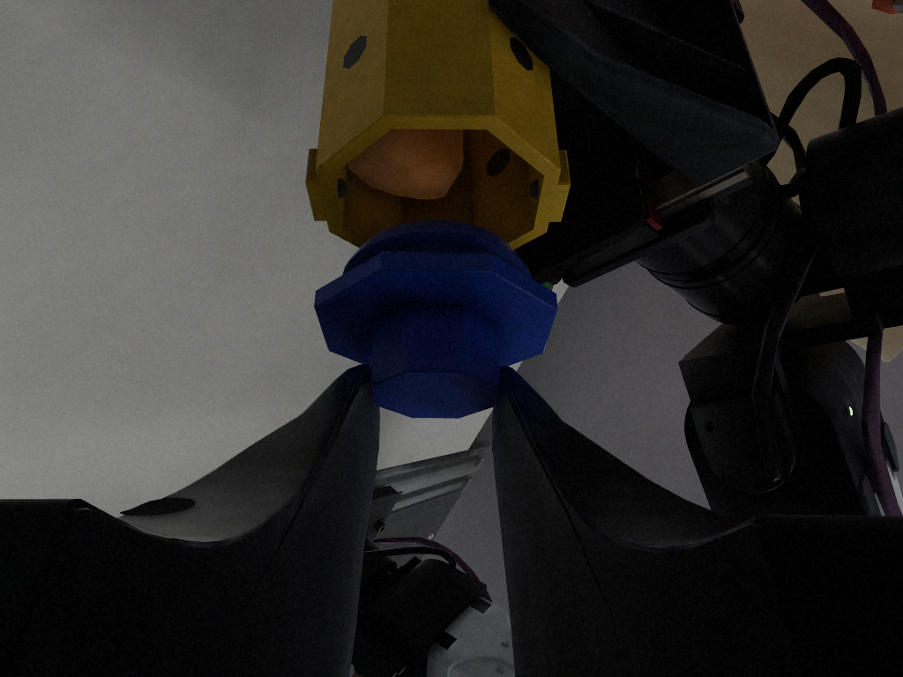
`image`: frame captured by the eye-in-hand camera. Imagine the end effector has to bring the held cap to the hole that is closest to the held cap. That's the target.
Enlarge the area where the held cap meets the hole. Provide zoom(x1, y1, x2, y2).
zoom(280, 40, 660, 420)
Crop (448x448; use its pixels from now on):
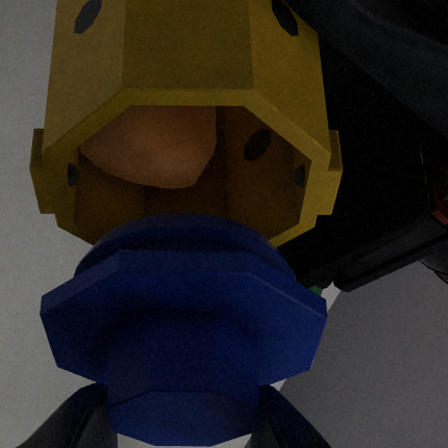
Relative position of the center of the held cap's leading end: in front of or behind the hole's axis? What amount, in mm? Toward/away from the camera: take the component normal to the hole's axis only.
Behind, 12.9 mm
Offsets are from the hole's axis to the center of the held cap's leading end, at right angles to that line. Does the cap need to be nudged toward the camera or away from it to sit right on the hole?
Toward it
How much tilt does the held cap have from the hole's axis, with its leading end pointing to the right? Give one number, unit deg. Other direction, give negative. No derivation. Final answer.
1
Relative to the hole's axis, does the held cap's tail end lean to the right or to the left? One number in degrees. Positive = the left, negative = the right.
1
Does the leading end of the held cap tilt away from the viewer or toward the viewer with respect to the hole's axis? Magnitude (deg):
Toward, 2°
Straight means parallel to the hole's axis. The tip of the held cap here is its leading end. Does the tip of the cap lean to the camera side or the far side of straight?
It leans to the camera side, by 2°.
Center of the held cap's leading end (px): [185, 270]
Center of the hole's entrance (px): [186, 193]
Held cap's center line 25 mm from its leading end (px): [183, 398]
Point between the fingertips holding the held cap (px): [181, 367]
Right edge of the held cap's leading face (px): [286, 271]
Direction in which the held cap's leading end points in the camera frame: [0.00, -0.89, 0.45]
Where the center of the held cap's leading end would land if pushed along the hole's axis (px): [185, 238]
